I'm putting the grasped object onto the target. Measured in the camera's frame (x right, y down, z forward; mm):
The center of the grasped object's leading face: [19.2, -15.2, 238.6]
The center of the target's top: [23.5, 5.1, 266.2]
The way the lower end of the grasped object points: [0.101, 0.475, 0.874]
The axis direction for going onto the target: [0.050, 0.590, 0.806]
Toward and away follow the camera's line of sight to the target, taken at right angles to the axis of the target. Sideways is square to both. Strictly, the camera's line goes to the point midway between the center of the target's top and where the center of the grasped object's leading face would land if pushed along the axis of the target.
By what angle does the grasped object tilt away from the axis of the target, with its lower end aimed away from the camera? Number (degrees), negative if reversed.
8
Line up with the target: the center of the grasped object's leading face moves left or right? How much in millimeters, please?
Right, 2.6 mm
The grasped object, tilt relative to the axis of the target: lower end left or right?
Right
